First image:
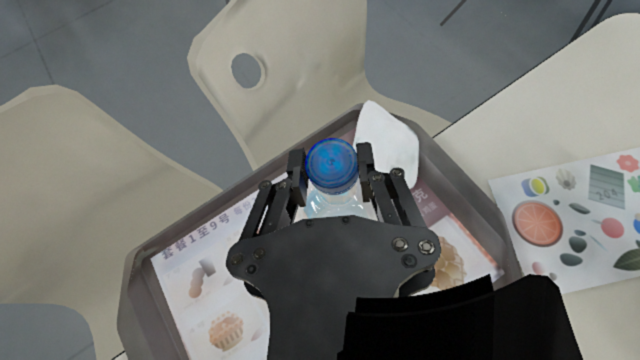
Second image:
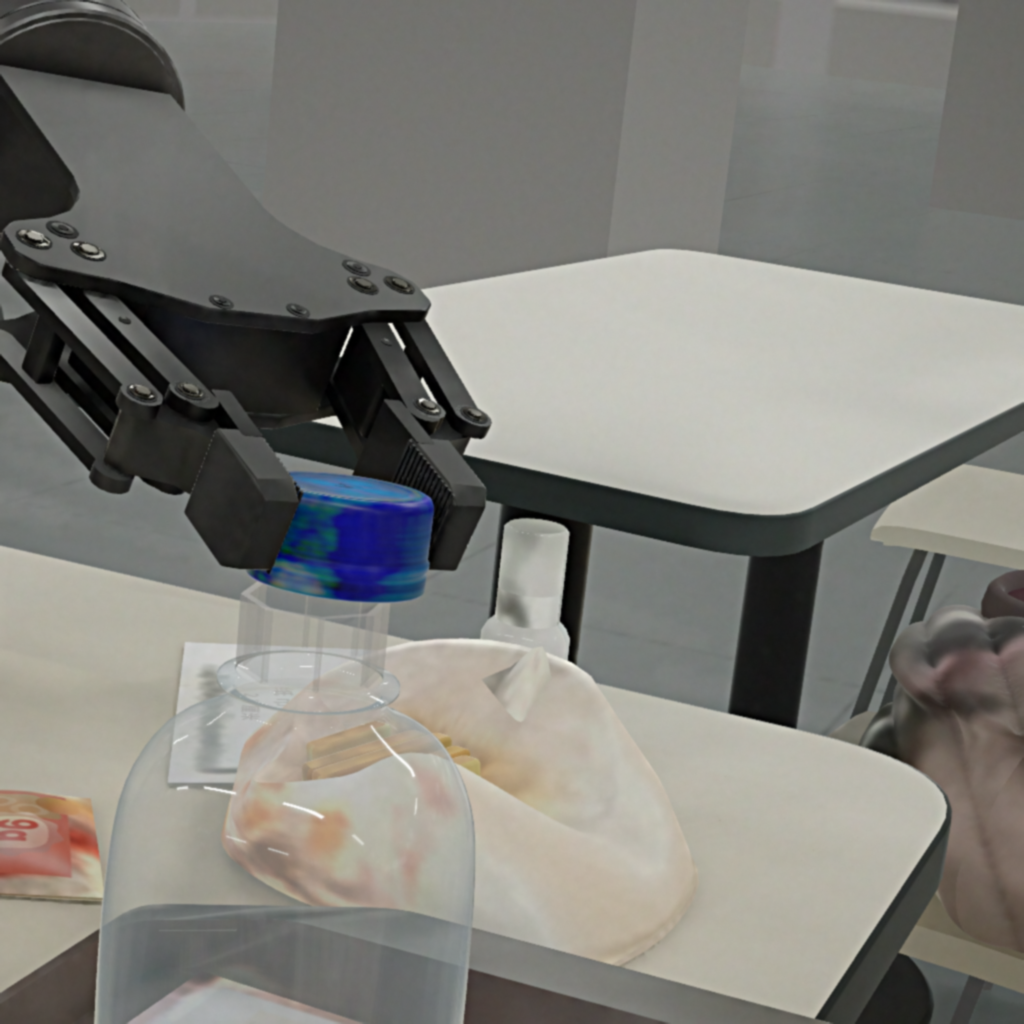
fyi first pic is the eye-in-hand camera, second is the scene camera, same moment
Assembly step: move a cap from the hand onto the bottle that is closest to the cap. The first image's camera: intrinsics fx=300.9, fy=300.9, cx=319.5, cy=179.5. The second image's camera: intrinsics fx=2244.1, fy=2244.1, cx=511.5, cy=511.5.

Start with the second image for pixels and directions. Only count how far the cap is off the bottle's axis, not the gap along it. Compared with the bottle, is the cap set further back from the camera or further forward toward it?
Further forward
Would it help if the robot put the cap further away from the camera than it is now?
Yes
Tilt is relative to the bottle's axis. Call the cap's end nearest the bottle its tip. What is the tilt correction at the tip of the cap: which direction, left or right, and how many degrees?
Right, 3°
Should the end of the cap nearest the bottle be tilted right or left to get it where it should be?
right
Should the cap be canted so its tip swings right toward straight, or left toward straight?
Right
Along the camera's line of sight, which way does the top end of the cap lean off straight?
Away from the camera
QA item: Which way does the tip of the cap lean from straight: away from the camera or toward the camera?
The tip leans 5° toward the camera.
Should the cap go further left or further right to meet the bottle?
left
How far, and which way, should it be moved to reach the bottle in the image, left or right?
3 mm left
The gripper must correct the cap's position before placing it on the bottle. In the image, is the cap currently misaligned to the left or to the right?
To the right
